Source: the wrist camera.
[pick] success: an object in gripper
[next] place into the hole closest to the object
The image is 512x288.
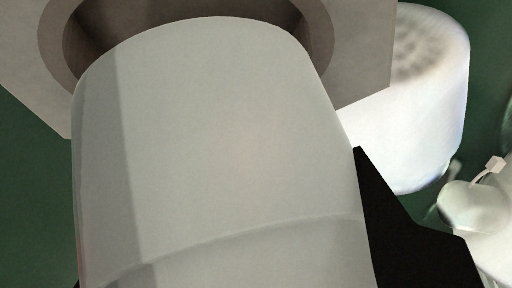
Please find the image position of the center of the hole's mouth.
(191, 60)
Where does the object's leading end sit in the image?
(192, 82)
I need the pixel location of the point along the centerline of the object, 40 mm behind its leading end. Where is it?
(233, 250)
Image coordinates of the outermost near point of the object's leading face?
(192, 12)
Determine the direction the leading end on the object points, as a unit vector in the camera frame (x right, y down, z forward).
[-0.26, -0.89, 0.37]
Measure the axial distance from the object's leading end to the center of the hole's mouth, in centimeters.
0.64 cm
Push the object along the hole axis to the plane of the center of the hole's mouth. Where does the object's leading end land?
(191, 60)
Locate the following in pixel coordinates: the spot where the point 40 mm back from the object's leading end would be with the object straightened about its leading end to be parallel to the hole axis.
(196, 253)
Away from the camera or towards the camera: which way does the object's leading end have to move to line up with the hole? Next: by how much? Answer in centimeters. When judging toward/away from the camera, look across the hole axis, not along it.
towards, 0.01 cm
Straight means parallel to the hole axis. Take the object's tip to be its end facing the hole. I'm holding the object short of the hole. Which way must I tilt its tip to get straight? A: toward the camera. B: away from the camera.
B
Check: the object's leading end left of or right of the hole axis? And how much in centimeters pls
0.00 cm
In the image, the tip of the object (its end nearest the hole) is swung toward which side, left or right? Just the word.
left
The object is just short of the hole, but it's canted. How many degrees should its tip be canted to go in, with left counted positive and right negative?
-10.9°
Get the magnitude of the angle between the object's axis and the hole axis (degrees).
11.3 degrees
